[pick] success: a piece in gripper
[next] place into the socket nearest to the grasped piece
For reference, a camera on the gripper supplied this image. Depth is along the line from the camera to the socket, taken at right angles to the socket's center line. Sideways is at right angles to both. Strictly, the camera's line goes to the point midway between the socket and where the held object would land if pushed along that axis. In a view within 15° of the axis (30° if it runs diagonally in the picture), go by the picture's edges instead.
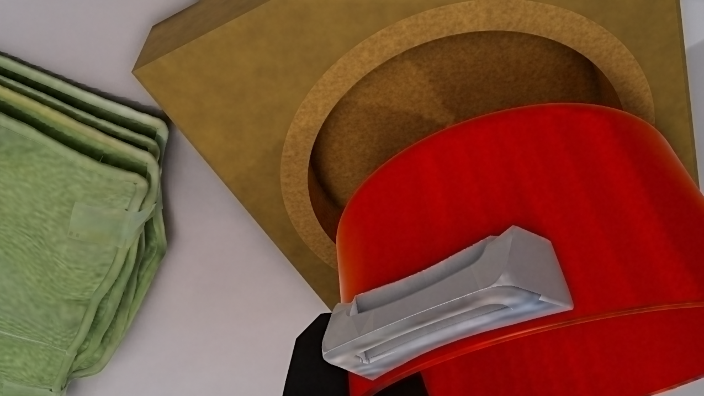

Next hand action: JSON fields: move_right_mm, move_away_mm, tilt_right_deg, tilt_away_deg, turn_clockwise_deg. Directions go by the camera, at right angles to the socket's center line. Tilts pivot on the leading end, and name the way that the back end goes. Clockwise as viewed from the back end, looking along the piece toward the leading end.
{"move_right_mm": -4.8, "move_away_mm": 0.9, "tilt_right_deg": 1, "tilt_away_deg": -18, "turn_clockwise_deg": 0}
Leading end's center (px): [492, 199]
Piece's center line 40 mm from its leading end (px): [543, 355]
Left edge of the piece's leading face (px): [353, 242]
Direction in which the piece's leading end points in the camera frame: [-0.15, -0.84, 0.52]
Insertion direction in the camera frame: [-0.06, -0.66, 0.75]
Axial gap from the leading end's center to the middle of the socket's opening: 12 mm
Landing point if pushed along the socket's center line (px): [481, 170]
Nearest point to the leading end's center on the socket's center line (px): [474, 208]
